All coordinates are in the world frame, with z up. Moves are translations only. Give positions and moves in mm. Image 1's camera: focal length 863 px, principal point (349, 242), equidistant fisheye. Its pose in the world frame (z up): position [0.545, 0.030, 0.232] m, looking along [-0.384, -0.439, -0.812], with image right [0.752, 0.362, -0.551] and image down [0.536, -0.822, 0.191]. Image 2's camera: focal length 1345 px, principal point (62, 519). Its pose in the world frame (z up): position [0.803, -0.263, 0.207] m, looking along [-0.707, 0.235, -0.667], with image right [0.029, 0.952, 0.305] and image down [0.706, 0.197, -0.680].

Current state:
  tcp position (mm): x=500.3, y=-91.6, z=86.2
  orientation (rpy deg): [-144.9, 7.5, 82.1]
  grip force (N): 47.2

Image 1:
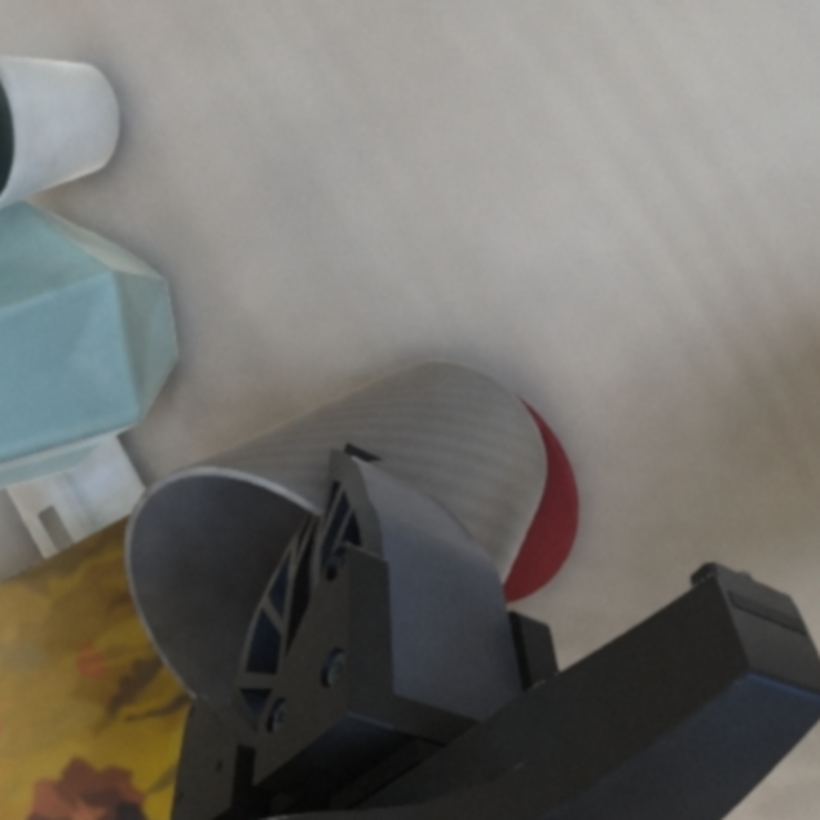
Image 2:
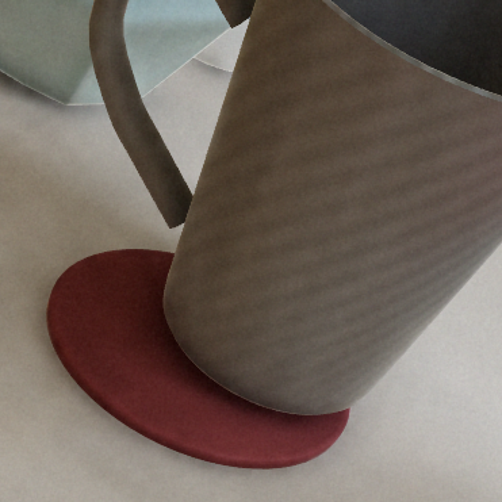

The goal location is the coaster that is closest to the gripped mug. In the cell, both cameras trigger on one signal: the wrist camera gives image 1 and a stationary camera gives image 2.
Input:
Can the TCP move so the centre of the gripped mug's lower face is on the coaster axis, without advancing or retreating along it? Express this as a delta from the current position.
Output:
x=6.2, y=-18.3, z=0.0
